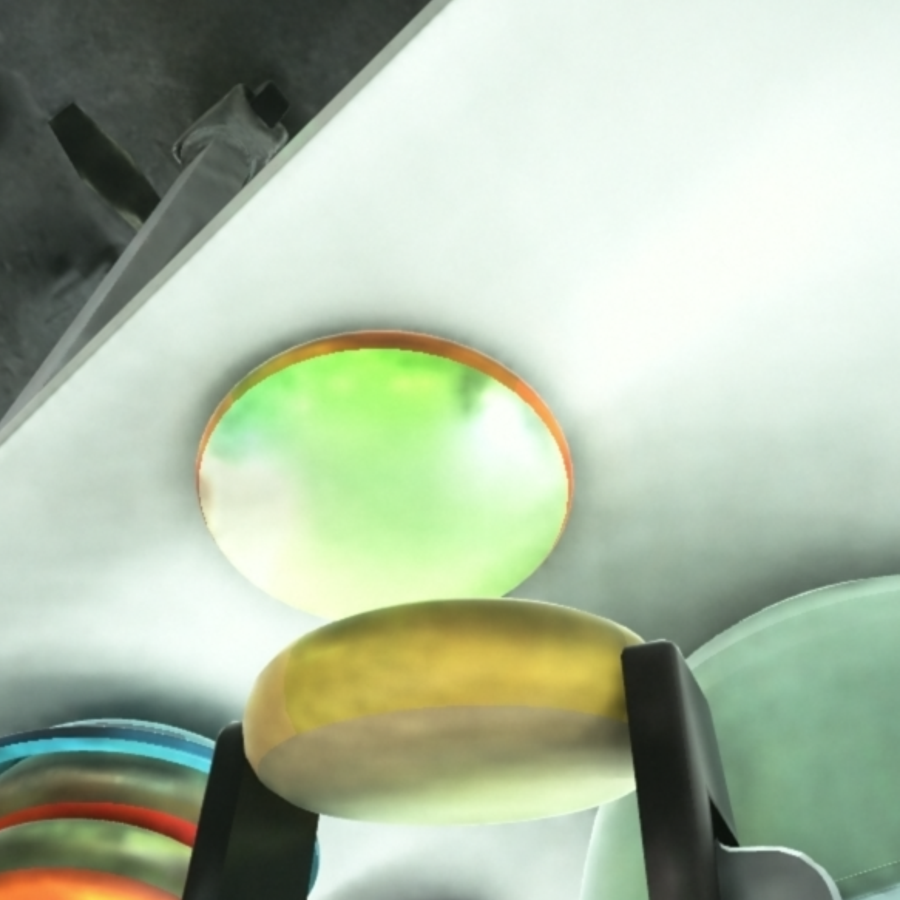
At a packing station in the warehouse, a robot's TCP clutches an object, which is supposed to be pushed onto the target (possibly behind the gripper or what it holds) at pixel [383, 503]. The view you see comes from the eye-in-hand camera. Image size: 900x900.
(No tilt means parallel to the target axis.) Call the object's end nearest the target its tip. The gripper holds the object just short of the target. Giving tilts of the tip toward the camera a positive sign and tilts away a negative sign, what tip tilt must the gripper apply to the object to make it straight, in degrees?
-20°
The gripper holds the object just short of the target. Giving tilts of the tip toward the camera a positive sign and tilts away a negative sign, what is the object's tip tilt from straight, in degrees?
+20°
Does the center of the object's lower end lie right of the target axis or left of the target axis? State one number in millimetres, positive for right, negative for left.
+13.5
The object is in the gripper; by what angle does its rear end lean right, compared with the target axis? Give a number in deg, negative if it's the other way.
+2
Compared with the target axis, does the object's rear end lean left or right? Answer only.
right
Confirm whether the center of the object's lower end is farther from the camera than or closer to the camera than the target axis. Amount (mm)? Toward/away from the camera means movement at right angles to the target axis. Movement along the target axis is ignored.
closer, 0.6 mm
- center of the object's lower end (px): (458, 662)
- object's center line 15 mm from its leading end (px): (463, 761)
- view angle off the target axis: 39°
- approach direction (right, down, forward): [-0.01, -0.55, 0.83]
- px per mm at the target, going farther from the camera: 4.1
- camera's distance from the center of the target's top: 17.9 cm
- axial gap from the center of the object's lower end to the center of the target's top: 39.7 mm
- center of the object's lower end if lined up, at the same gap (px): (371, 663)
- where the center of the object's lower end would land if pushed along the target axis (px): (454, 503)
